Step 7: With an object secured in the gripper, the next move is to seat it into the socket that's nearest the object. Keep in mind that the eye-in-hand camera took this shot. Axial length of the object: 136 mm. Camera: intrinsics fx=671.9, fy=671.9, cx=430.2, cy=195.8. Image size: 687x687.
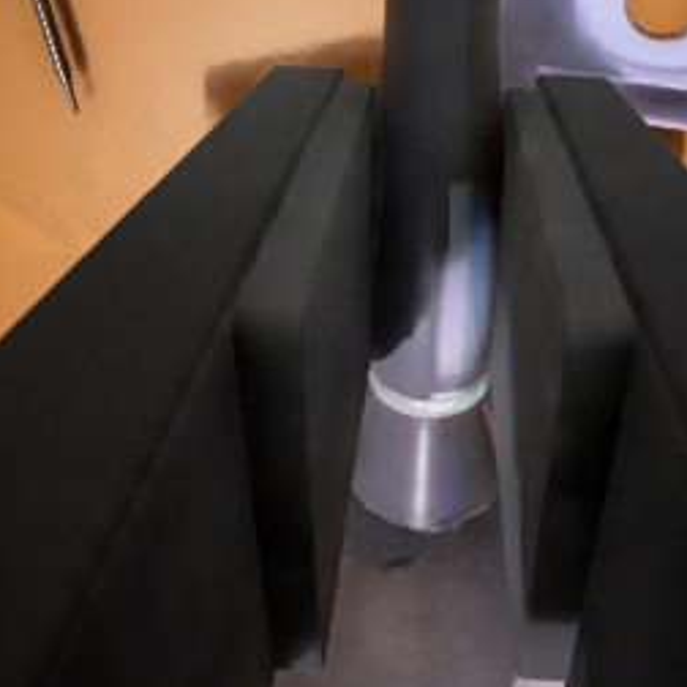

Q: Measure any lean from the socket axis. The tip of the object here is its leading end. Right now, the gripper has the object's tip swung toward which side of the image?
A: Left
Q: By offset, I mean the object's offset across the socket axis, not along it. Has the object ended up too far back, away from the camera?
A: No
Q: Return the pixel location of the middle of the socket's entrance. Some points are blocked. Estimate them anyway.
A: (389,497)
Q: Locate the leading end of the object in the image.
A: (425,472)
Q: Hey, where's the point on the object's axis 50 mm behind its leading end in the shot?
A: (441,48)
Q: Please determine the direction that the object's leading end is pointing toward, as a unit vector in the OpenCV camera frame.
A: [-0.03, 0.90, 0.44]
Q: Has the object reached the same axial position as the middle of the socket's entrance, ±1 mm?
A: No
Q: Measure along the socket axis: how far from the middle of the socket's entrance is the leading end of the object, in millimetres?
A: 8 mm
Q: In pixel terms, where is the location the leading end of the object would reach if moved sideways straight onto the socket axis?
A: (384,449)
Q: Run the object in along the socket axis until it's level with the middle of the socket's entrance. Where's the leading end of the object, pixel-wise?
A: (429,521)
